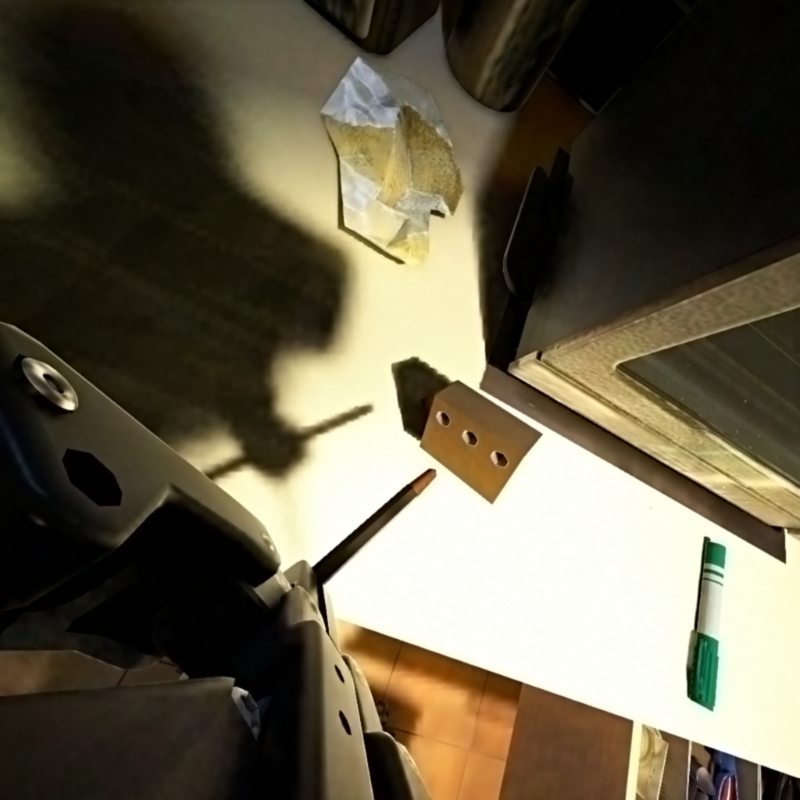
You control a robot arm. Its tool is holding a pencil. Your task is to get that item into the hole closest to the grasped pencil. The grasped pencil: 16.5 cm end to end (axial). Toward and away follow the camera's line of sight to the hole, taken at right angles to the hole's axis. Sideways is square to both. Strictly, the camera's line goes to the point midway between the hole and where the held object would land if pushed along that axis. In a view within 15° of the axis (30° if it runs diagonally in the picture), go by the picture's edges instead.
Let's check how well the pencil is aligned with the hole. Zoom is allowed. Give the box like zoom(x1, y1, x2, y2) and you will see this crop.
zoom(380, 390, 520, 530)
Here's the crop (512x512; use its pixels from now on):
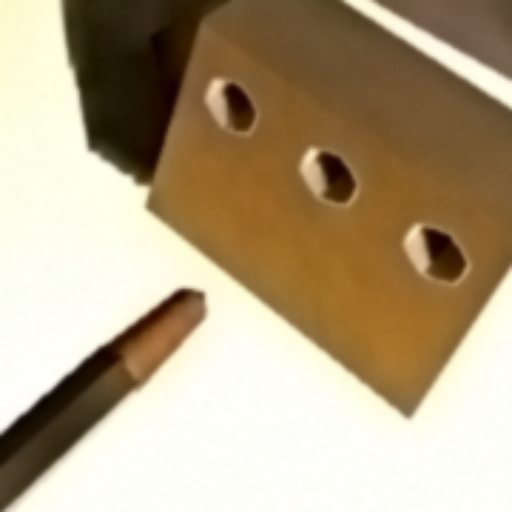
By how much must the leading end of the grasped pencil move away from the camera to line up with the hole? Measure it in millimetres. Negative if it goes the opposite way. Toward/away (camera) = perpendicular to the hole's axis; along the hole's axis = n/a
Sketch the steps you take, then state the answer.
Leading end at (205,291), hole at (328,177)
Gap along the axis ≈ 34.6 mm
Pushed straight in, it lands at (343,165)
Its miss has a component of 18.7 px towards the camera
Scale that way ≈ 4.58 px/mm
Offset = 18.7 / 4.58 = 4.1 mm
So: 4.1
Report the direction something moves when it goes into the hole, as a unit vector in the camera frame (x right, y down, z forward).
[0.67, -0.42, 0.61]
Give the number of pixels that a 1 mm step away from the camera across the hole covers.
4.5
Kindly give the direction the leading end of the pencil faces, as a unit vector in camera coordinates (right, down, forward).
[0.68, -0.42, 0.60]
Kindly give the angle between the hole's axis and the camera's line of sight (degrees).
46
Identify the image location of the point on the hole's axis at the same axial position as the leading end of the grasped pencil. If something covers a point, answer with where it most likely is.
(191,302)
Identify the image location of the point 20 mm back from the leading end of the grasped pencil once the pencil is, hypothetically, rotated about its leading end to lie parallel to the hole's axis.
(107,381)
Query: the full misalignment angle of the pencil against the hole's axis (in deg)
1
